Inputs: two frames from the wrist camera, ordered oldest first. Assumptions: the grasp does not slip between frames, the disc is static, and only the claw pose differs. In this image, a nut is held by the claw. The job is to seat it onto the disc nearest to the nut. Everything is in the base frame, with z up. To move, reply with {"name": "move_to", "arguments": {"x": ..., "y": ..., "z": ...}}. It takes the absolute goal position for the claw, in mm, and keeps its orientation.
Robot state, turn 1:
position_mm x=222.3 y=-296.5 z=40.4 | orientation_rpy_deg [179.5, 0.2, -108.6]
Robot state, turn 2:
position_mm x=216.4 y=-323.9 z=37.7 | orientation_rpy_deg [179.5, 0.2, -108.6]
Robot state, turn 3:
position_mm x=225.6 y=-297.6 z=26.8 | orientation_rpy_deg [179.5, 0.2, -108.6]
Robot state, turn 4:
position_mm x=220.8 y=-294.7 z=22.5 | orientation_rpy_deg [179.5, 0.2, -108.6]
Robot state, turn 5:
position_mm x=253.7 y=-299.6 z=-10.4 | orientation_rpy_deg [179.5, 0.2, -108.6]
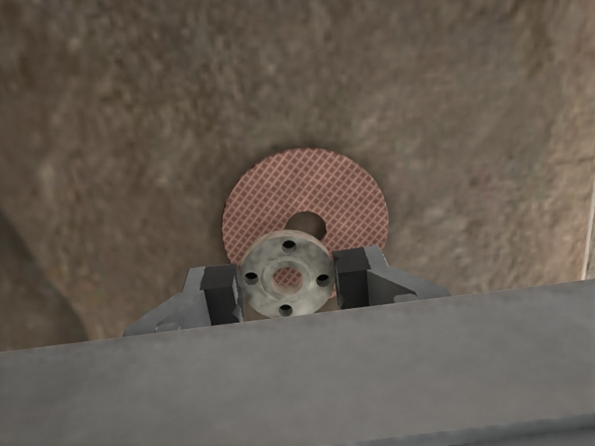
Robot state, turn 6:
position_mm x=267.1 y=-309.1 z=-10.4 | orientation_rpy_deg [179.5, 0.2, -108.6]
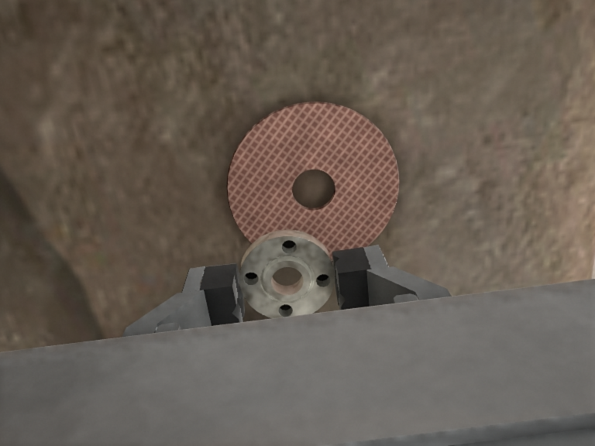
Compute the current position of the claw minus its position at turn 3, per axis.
x=41.5 y=-11.5 z=-37.2
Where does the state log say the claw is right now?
x=267.1 y=-309.1 z=-10.4
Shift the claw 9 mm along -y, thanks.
{"name": "move_to", "arguments": {"x": 267.1, "y": -318.1, "z": -10.4}}
